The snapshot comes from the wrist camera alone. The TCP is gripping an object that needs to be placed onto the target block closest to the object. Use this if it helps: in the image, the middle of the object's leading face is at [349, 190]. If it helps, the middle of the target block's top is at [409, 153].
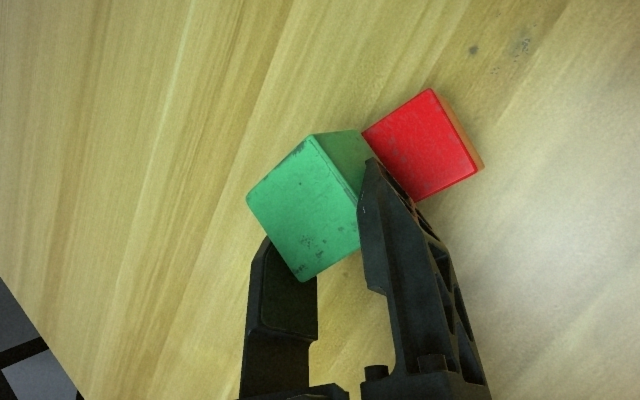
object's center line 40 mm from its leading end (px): [304, 214]
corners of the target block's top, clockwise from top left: [351, 138], [429, 85], [479, 171], [391, 215]
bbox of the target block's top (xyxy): [351, 85, 479, 215]
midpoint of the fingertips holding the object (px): [329, 186]
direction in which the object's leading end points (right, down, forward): [0.48, -0.23, 0.85]
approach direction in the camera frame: [0.50, -0.13, 0.86]
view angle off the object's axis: 27°
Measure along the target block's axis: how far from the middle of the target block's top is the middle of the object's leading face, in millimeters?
Unclear from nearly end-on: roughly 6 to 22 mm. A look from the side would settle it.
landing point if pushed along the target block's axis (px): [357, 189]
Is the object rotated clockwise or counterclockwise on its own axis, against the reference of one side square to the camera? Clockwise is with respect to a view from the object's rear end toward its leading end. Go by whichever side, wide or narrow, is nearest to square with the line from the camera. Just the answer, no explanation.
counterclockwise
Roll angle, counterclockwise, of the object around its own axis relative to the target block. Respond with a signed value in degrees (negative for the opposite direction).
+6
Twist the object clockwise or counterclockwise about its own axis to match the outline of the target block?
clockwise
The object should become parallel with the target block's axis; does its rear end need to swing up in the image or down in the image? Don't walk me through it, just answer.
up
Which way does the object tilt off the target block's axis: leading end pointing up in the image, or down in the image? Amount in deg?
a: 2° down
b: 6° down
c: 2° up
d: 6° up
d
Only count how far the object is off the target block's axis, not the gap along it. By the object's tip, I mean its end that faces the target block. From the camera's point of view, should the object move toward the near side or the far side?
Toward the near side.
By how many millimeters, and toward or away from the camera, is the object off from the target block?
26.8 mm away from the camera.
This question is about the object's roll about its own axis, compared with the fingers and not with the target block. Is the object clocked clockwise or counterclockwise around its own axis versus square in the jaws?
counterclockwise
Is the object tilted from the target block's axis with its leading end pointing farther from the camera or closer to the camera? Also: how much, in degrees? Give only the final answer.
0°
